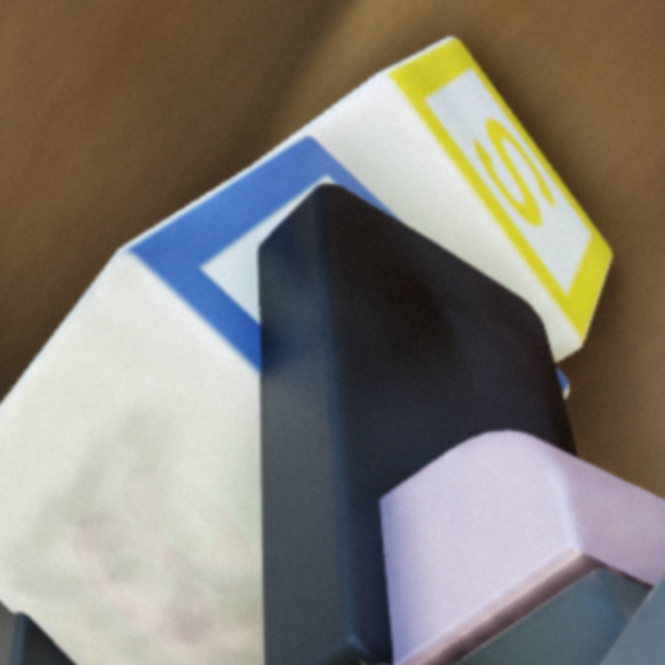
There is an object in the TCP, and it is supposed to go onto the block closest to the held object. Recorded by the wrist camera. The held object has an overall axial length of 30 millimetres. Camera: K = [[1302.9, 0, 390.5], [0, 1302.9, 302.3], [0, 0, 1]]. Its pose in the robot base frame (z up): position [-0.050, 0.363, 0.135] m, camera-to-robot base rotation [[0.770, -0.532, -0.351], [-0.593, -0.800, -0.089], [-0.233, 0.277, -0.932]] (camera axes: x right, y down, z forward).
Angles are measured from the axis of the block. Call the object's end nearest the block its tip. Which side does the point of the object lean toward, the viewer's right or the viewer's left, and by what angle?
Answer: The viewer's right, 5.2°

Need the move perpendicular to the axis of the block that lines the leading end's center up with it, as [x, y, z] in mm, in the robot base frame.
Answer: [3.9, 3.9, 0.0]

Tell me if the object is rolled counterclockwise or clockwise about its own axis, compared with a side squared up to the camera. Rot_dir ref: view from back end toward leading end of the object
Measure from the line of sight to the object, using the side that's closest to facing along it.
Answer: Clockwise

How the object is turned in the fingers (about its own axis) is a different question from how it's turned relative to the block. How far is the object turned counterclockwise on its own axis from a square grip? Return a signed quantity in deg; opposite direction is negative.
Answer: 3.8

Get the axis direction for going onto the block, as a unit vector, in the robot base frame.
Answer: [0.00, 0.00, -1.00]

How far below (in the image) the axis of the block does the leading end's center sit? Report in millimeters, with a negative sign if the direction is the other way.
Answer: 5.5

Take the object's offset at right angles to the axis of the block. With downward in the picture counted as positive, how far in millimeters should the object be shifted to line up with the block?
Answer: -5.5 mm

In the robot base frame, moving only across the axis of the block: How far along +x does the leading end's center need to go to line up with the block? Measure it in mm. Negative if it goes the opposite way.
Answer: 3.9

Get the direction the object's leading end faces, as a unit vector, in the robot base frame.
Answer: [0.13, 0.02, -0.99]

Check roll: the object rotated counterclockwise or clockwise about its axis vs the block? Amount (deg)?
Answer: 10.8° counterclockwise

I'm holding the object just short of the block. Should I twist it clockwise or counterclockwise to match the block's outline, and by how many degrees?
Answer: Clockwise, 10.8 degrees.

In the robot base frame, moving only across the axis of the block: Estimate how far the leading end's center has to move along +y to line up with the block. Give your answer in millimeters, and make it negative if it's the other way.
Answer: 3.9

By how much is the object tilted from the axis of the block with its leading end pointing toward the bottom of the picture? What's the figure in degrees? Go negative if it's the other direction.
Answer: -5.2

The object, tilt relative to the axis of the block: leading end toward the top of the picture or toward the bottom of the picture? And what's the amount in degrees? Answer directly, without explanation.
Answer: 5.2° up
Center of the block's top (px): (351, 299)
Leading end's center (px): (335, 367)
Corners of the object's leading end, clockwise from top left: (309, 125), (580, 383), (358, 580), (119, 354)
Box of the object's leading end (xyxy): [119, 125, 580, 580]
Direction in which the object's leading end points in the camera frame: [0.32, -0.36, 0.88]
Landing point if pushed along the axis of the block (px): (343, 358)
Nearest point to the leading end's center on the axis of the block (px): (343, 307)
